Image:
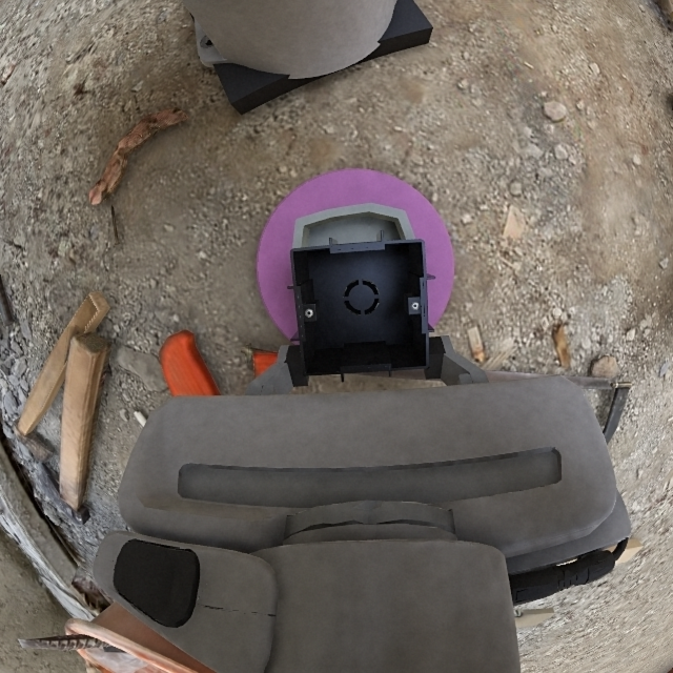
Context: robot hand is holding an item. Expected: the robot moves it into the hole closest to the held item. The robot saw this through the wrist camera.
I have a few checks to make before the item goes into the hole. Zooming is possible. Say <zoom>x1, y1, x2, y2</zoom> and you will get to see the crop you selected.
<zoom>250, 210, 520, 480</zoom>
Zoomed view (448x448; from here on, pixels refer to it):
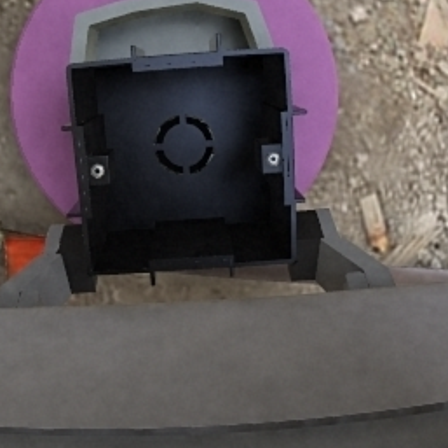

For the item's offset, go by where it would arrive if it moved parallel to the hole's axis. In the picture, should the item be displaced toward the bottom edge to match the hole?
No

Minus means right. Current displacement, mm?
-5 mm

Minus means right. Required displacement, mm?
5 mm

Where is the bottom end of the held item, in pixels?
(184, 144)

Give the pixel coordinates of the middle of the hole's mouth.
(172, 96)

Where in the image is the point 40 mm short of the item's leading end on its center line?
(185, 162)

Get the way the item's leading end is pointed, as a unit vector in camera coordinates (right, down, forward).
[0.07, -0.24, 0.97]

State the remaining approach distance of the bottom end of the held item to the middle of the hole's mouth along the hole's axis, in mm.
Unclear from nearly end-on: roughly 21 to 45 mm. A look from the side would help.

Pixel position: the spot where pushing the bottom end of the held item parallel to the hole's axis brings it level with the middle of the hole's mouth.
(184, 136)

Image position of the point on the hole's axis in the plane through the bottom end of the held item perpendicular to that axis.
(170, 99)
